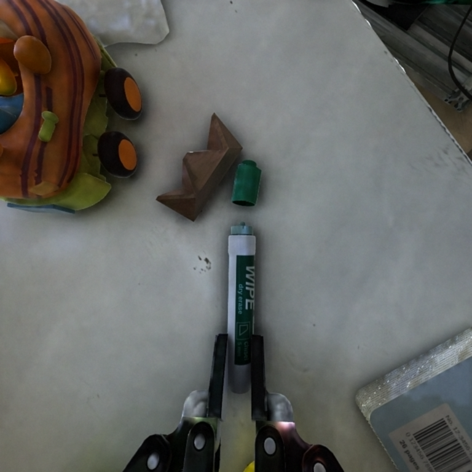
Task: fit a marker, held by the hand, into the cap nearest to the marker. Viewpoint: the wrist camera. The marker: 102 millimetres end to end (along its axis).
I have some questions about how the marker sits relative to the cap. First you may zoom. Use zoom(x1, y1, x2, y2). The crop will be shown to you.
zoom(170, 190, 290, 310)
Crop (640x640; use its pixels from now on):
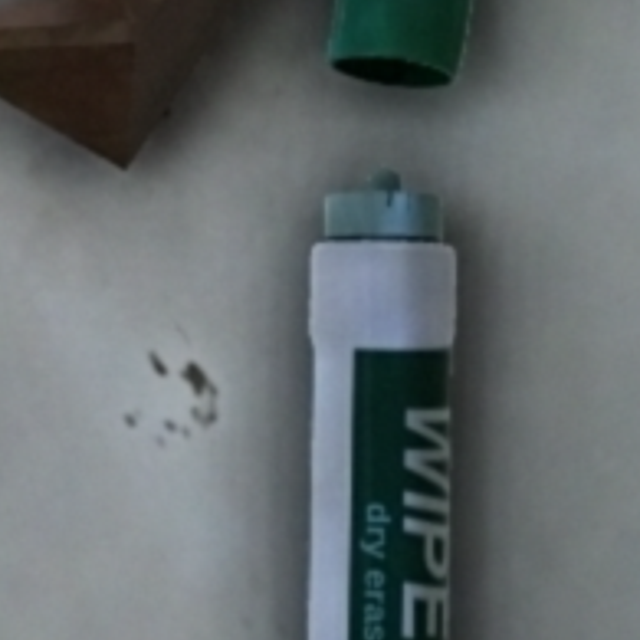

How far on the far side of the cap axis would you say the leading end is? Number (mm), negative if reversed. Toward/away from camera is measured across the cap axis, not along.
-1.7

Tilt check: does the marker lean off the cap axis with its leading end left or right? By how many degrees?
7° left

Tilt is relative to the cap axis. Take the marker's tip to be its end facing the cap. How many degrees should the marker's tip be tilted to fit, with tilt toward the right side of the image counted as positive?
7°
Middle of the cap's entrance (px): (391, 72)
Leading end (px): (385, 166)
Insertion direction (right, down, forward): [0.14, -0.99, 0.05]
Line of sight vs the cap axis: 77°
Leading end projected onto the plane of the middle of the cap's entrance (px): (398, 70)
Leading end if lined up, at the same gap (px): (379, 167)
